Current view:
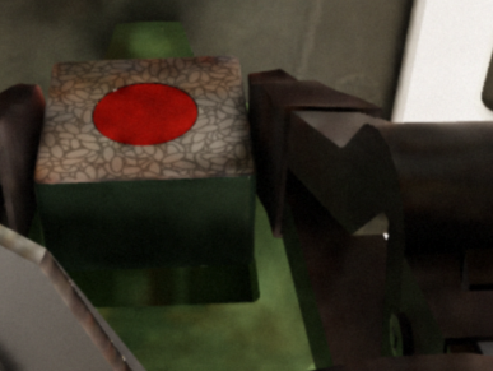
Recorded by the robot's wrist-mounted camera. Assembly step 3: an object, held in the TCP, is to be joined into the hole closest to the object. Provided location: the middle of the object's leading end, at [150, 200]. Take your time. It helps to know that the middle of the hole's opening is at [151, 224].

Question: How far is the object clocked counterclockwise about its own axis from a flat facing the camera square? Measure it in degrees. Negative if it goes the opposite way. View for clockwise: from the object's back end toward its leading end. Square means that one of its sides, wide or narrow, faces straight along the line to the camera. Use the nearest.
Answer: -2

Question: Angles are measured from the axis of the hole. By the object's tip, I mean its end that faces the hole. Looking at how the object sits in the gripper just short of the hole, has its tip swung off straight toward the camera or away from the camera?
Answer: Its tip has swung 4° toward the camera.

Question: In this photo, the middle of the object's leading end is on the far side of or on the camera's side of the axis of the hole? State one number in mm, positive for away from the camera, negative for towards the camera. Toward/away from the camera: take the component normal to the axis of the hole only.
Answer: 4.3

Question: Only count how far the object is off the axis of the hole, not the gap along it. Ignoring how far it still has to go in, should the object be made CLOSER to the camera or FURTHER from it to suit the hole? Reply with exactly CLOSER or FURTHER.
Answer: CLOSER
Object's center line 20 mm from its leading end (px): [145, 114]
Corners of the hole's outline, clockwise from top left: [59, 159], [241, 152], [260, 302], [43, 309]
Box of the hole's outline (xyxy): [43, 152, 260, 309]
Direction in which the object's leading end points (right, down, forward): [0.04, 0.84, 0.54]
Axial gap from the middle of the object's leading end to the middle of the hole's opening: 2.0 mm
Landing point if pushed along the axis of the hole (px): [150, 207]
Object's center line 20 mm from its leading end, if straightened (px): [145, 120]
